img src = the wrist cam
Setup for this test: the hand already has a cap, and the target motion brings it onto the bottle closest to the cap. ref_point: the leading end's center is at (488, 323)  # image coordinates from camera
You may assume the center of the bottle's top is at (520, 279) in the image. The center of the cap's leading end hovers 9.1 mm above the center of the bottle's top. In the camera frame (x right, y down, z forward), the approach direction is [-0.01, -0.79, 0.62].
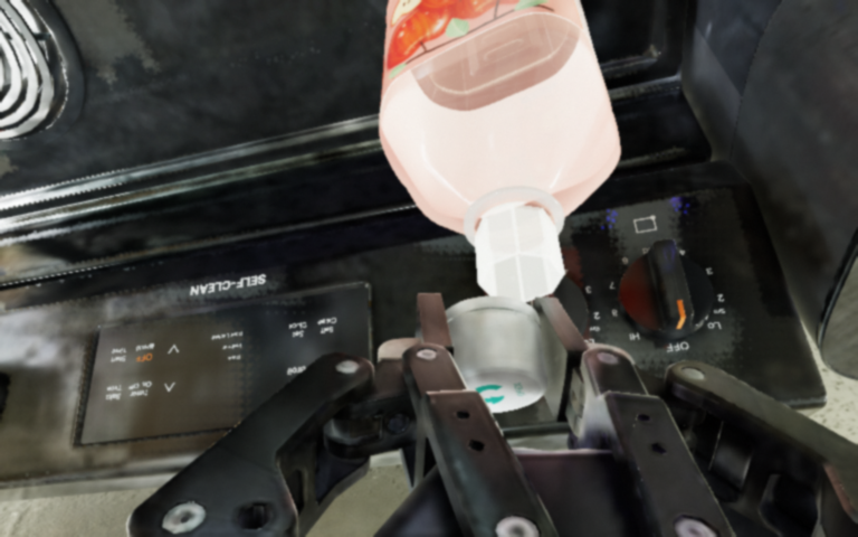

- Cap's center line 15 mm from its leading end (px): (492, 367)
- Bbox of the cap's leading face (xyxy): [437, 294, 539, 348]
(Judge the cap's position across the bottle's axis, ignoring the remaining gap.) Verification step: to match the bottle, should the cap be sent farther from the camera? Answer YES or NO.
NO
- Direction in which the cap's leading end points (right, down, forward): [-0.02, -0.79, 0.61]
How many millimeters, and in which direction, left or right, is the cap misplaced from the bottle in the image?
11.4 mm, left
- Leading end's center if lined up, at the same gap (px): (524, 303)
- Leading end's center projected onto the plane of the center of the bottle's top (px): (485, 299)
